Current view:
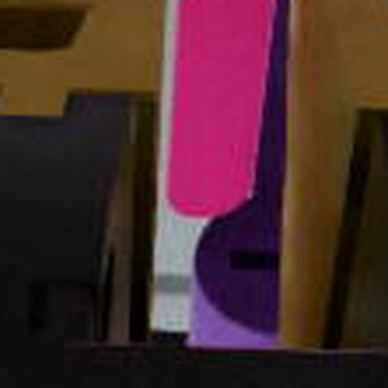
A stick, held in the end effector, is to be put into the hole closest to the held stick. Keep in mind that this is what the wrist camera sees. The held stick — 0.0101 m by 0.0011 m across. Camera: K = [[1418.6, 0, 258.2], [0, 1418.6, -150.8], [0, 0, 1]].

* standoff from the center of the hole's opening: 12.6 mm
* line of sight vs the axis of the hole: 36 deg
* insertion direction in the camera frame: [-0.07, 0.78, 0.62]
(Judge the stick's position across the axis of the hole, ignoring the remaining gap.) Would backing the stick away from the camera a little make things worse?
No
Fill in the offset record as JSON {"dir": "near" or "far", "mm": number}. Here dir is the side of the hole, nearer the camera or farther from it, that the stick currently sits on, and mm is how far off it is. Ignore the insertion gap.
{"dir": "near", "mm": 3.9}
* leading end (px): (206, 214)
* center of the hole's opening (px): (278, 261)
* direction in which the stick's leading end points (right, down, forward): [-0.08, 0.80, 0.59]
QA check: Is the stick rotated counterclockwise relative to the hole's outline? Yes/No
Yes
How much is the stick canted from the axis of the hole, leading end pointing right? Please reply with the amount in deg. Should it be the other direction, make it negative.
-1
